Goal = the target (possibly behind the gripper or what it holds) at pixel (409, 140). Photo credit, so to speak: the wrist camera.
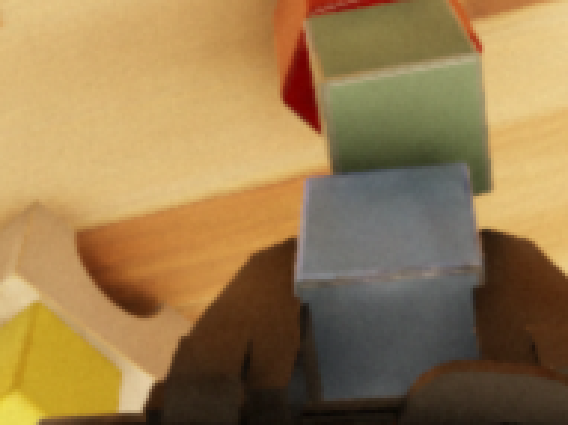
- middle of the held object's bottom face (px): (391, 234)
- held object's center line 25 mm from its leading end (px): (404, 330)
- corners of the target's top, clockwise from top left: (319, 80), (483, 54), (493, 197), (338, 222)
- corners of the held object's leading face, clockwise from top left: (303, 174), (466, 158), (475, 291), (320, 306)
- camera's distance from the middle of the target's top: 18.6 cm
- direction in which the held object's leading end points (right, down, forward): [0.00, -0.36, 0.93]
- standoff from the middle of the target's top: 3 mm
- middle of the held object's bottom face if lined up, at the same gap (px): (412, 148)
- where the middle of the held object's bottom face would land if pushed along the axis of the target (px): (388, 225)
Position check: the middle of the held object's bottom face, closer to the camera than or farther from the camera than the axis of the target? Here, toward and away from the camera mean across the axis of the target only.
farther
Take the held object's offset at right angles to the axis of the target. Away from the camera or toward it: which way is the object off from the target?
away
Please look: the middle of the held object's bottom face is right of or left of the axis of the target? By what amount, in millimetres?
left, 8 mm
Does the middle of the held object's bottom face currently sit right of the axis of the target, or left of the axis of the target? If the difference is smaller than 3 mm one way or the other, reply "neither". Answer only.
left
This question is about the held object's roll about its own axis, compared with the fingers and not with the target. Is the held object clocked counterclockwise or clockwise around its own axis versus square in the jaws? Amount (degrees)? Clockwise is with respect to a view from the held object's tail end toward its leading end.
clockwise, 1°
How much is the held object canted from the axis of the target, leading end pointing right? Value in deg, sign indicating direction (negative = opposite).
5
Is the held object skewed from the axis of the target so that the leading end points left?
no
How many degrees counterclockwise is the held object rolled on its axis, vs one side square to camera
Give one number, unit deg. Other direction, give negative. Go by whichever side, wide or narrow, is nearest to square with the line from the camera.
-2
